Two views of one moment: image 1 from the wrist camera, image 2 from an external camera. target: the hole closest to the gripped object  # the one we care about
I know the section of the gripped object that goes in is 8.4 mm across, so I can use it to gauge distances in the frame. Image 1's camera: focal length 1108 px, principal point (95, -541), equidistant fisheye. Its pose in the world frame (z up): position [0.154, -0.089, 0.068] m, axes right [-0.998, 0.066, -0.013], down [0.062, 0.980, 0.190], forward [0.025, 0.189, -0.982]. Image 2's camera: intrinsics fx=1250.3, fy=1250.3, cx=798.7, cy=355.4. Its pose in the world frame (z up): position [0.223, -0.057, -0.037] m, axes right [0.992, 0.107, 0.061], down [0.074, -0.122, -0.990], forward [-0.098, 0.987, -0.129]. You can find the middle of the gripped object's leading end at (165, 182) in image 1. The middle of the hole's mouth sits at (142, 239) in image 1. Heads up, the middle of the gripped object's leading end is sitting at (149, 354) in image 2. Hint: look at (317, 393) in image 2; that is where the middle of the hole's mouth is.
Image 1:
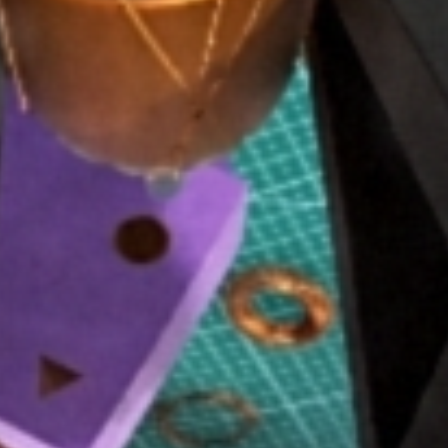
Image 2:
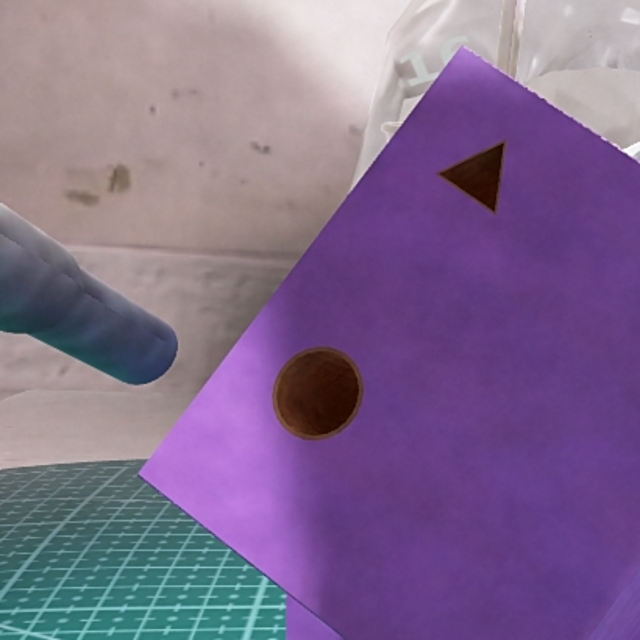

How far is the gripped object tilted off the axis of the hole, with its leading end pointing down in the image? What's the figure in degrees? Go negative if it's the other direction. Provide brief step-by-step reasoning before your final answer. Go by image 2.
Leading end at (149, 354)
10 mm back along its center line: (82, 316)
If it were straight, that would be at (76, 332)
The difference has a component of 17.0 px up in the image
At about 12.22 px/mm, that's 17.0 / 12.22 = 1.4 mm
Its back end leans asin(1.4 / 10) = 8° that way, so its leading end points down in the image
Answer: 8
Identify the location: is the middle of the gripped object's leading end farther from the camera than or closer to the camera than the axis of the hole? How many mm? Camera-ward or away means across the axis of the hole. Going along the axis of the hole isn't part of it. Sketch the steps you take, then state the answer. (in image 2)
Image 2: leading end at (149, 354), hole at (317, 393)
Image 1: leading end at (165, 182), hole at (142, 239)
Let g be the gap along the axis, d the offset away from image 2's camera, and s the offset downward in image 2
s ≈ 1.4 mm
In image 2 it looks 14.6 mm out along the axis: 0.47 g + 0.88 d - 0.01 s = 14.6
In image 1 it looks 4.1 mm across the axis (right is positive): 0.97 d + 0.23 s = 4.1
Solving: g = 23.8 mm, d = 3.9 mm
Answer: Farther, 3.9 mm
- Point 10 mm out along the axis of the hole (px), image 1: (140, 219)
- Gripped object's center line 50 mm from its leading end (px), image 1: (157, 67)
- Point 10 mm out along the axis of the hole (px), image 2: (270, 377)
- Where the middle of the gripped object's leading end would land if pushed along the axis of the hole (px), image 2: (281, 395)
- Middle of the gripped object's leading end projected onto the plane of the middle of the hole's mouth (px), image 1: (165, 235)
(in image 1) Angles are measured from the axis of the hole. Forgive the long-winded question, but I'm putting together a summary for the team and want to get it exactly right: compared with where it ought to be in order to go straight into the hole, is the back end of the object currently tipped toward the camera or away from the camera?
Toward
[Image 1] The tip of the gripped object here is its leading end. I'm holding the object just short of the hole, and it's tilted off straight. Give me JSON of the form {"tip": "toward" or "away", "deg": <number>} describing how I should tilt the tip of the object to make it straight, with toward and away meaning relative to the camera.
{"tip": "toward", "deg": 8}
